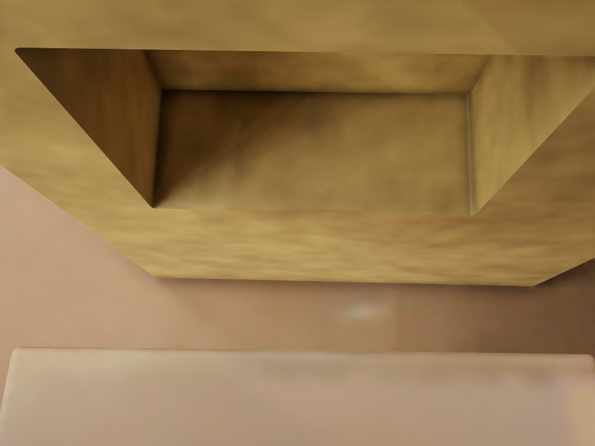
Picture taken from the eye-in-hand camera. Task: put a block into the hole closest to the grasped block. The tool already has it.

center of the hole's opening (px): (312, 156)
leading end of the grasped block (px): (303, 402)
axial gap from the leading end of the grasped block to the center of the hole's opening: 3.5 cm
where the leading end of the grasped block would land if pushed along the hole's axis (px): (309, 165)
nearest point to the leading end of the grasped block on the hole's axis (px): (307, 402)
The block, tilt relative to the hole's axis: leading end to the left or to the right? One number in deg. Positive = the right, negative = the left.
-1
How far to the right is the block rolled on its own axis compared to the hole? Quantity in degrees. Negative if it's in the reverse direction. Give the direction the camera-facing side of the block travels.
0
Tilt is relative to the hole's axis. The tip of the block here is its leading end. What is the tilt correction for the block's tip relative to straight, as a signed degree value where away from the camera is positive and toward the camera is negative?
-11°
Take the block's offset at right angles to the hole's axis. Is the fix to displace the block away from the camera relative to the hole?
No
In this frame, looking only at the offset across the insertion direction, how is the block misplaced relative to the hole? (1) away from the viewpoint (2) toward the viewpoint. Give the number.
1
